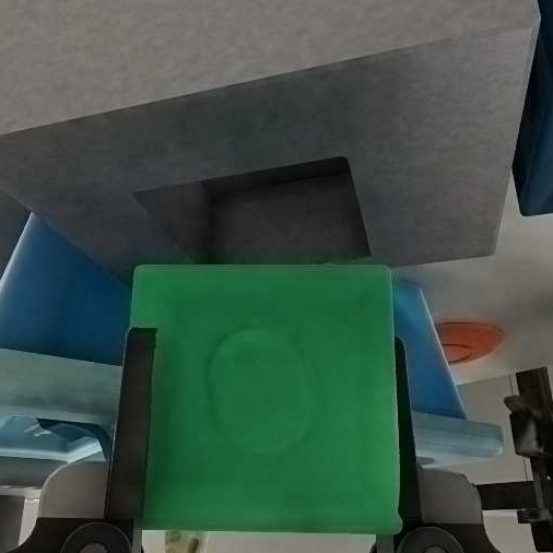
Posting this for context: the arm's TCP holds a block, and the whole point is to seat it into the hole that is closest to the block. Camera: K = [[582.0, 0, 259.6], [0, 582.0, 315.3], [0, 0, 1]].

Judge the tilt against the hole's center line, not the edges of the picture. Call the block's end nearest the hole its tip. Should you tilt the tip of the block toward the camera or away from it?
away
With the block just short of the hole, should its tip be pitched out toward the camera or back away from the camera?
Back away from the camera
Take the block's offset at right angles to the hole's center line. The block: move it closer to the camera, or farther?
Farther
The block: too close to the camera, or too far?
Too close
